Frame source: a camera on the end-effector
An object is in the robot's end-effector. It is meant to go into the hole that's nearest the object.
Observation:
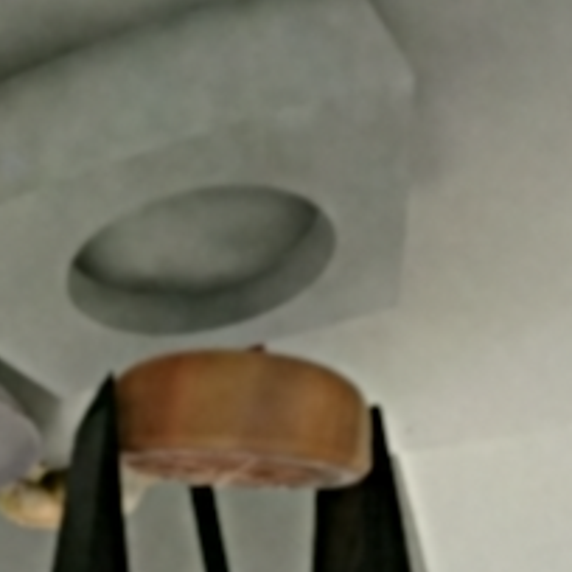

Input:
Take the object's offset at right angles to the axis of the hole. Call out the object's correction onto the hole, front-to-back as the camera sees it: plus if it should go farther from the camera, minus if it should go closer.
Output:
-7.7 mm
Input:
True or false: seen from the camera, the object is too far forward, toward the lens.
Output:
False
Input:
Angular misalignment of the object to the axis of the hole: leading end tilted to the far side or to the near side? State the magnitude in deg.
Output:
Near side, 3°
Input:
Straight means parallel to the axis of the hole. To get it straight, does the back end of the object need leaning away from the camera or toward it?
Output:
Toward the camera
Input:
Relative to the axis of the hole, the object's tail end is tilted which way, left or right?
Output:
Left
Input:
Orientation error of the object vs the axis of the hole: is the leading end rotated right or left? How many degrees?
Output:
Right, 15°
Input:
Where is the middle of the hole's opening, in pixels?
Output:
(203, 273)
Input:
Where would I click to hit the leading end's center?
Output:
(239, 380)
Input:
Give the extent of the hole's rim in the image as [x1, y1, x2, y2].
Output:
[66, 184, 336, 335]
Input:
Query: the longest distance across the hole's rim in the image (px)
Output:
274 px
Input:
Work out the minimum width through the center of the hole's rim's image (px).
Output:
142 px
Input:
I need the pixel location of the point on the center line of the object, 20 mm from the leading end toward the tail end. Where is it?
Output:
(233, 472)
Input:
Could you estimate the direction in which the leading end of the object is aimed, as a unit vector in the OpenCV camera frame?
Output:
[0.08, -0.95, 0.30]
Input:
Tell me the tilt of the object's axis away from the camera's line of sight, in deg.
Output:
74°
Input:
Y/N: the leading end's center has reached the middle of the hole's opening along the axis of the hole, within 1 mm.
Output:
No
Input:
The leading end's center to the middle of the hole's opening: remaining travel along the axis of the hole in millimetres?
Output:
23.2 mm
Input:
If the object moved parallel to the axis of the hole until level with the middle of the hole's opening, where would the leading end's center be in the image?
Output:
(218, 287)
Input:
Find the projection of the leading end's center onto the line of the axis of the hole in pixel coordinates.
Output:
(225, 369)
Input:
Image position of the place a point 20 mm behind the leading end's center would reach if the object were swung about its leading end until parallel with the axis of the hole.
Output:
(259, 469)
